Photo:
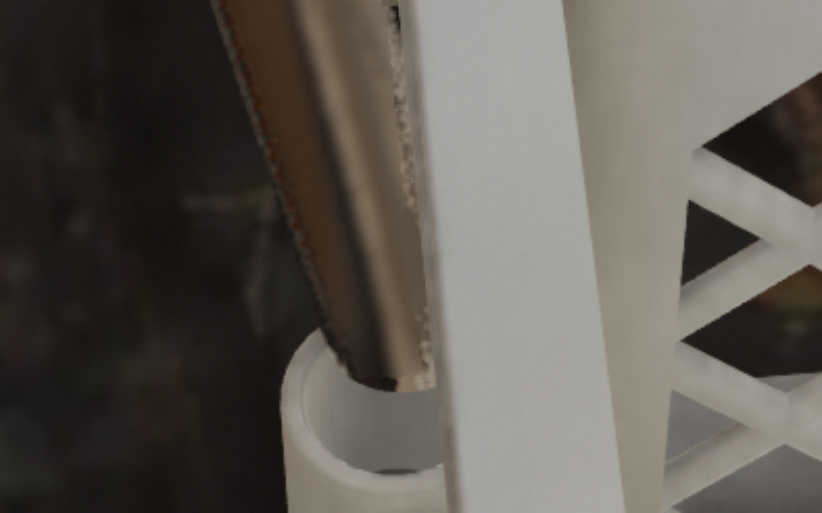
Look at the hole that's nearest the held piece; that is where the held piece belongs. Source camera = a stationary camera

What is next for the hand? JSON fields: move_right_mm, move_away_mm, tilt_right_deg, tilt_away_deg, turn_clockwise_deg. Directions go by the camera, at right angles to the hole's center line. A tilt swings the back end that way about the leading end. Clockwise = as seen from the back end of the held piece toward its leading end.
{"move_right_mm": -1.5, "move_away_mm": -2.0, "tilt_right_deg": 10, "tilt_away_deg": -6, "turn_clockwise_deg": 0}
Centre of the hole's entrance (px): (395, 394)
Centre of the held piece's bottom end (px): (411, 320)
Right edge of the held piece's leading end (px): (500, 309)
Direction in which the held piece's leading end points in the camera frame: [0.12, 0.60, 0.79]
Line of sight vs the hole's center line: 31°
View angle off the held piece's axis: 39°
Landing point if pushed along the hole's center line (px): (412, 374)
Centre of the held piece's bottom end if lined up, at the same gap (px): (394, 339)
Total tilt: 12°
